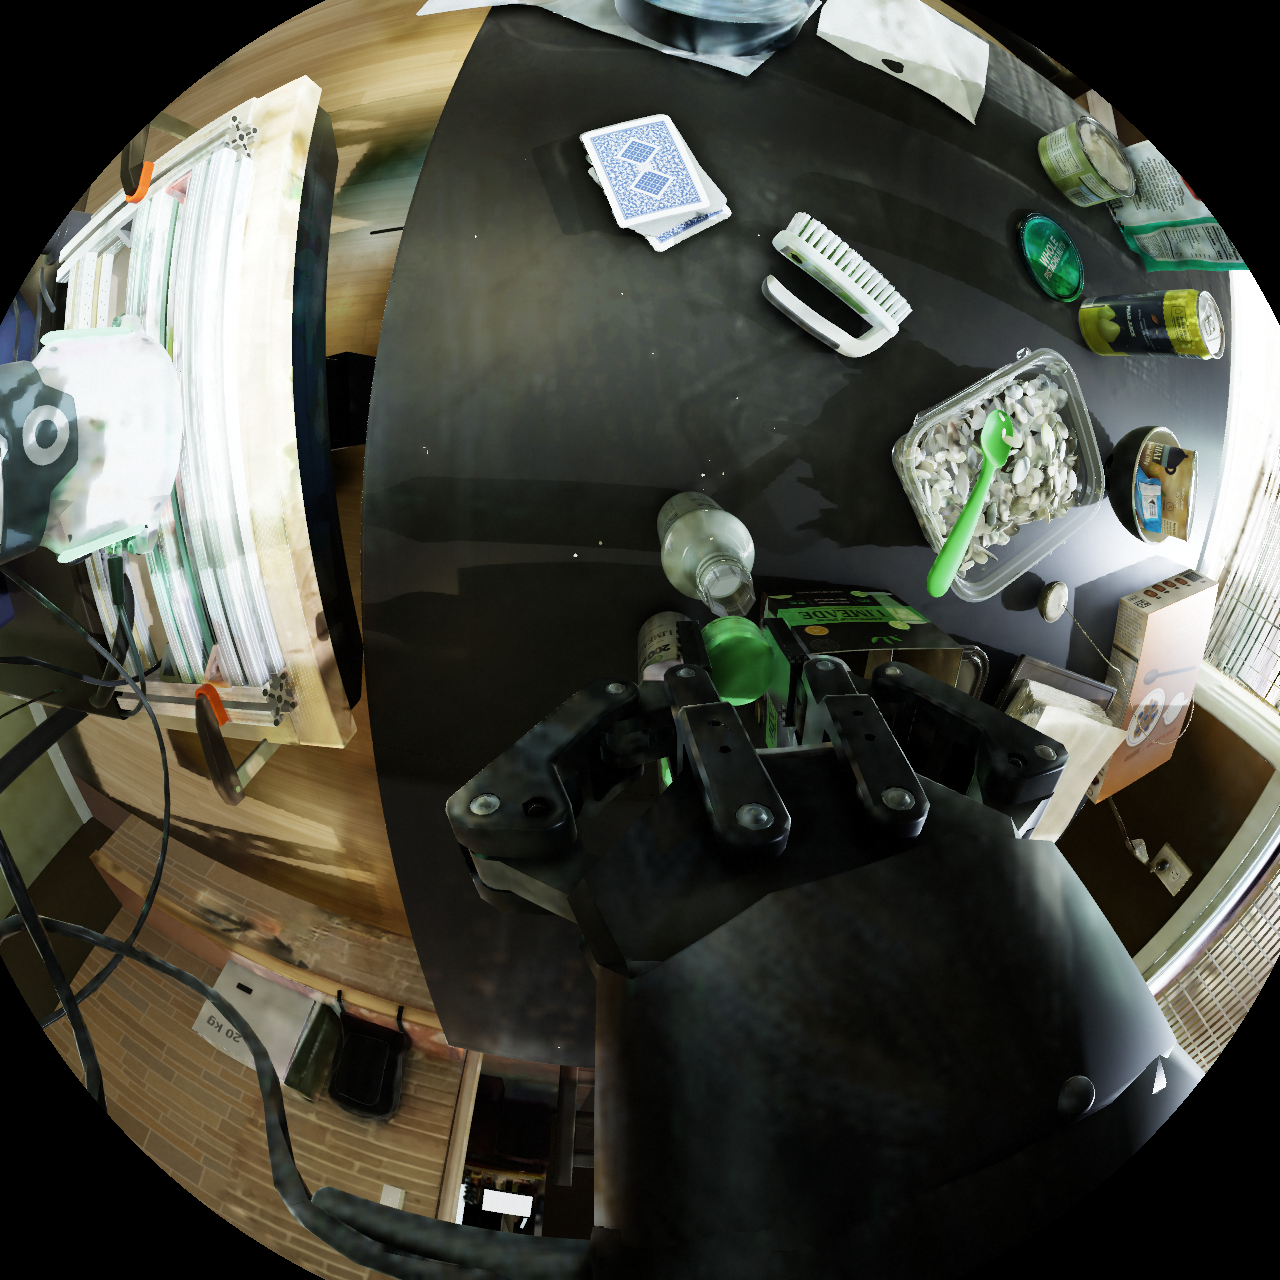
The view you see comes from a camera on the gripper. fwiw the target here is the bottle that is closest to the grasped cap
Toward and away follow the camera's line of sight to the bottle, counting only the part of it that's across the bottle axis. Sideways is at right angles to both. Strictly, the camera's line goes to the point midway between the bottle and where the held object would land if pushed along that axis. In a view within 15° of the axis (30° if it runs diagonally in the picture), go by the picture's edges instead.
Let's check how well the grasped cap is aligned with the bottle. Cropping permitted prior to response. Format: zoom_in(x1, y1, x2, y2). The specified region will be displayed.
zoom_in(640, 520, 800, 680)
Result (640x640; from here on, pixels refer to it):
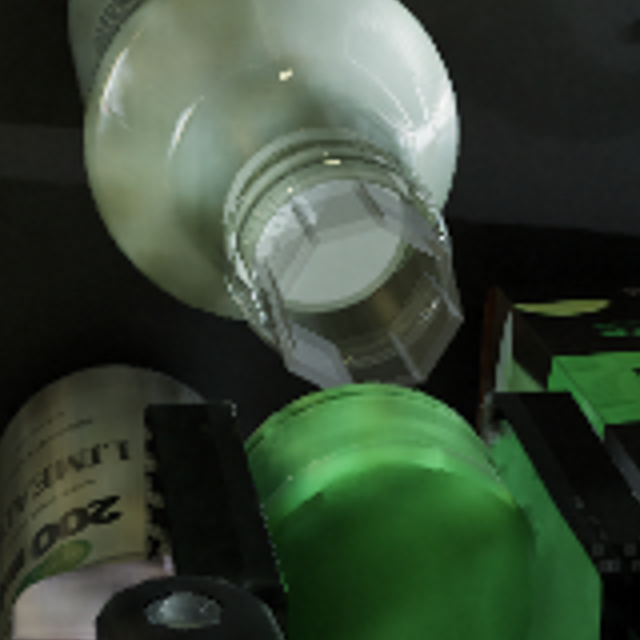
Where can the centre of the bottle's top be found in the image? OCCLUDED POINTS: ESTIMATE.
[367, 310]
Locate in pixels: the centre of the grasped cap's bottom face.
[357, 516]
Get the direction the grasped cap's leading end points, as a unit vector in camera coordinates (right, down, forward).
[-0.01, -0.41, 0.91]
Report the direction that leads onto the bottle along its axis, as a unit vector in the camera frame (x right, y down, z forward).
[-0.01, -0.41, 0.91]
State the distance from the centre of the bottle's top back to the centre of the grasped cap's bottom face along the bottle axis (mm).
34.0 mm
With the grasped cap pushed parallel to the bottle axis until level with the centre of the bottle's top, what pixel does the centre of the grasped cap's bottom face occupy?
[299, 373]
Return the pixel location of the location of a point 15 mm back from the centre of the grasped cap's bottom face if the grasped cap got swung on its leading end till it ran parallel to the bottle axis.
[390, 597]
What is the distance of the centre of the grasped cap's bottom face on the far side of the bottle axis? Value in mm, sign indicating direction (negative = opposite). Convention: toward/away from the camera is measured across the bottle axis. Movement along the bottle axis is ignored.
3.0
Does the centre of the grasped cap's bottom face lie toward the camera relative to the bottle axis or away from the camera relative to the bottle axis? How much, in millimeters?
Away, 3.0 mm
